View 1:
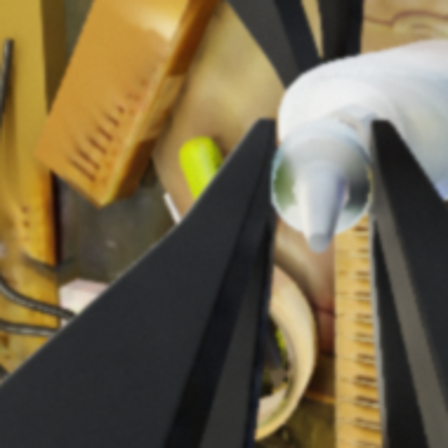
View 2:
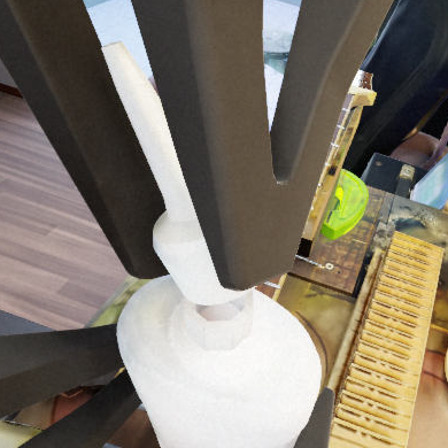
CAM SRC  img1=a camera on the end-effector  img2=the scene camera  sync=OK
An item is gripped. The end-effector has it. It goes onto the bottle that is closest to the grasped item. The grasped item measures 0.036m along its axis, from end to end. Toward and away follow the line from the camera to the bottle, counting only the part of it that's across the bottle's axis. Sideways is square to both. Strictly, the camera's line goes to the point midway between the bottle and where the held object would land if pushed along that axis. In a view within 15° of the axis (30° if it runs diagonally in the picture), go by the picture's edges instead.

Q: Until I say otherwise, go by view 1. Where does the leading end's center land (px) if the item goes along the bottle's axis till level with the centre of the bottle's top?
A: (337, 159)
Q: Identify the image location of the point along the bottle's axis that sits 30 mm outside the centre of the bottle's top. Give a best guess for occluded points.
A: (248, 187)
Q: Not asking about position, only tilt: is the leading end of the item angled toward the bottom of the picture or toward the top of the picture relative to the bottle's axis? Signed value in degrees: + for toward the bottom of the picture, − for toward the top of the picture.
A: -11.6
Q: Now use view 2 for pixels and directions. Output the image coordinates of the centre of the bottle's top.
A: (219, 299)
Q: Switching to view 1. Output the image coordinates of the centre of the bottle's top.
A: (339, 145)
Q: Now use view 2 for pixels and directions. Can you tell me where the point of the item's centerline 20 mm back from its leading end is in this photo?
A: (173, 163)
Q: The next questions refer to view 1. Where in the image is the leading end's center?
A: (322, 167)
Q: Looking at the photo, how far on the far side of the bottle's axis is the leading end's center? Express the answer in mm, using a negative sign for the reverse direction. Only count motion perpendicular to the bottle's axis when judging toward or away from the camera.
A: 1.5
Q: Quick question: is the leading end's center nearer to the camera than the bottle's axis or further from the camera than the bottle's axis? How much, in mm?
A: 1.5 mm further
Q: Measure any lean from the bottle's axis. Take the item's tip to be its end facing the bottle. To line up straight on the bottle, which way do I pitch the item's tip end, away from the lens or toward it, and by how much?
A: Toward the lens, 21.7°
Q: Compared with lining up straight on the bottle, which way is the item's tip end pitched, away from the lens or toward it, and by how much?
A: Away from the lens, 21.7°
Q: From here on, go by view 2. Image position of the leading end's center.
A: (228, 268)
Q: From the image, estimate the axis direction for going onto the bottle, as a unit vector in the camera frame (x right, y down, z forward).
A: [-0.17, 0.67, 0.72]
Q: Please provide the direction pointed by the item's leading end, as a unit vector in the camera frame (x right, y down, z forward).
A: [0.22, 0.76, 0.61]
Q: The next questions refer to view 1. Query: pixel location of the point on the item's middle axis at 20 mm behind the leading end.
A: (320, 202)
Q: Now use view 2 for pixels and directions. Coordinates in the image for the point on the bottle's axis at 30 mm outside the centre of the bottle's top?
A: (213, 157)
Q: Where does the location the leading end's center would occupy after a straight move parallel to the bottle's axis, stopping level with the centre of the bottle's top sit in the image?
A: (228, 289)
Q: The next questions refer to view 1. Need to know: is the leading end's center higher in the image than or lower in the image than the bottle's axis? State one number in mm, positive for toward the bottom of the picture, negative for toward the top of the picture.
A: 2.1
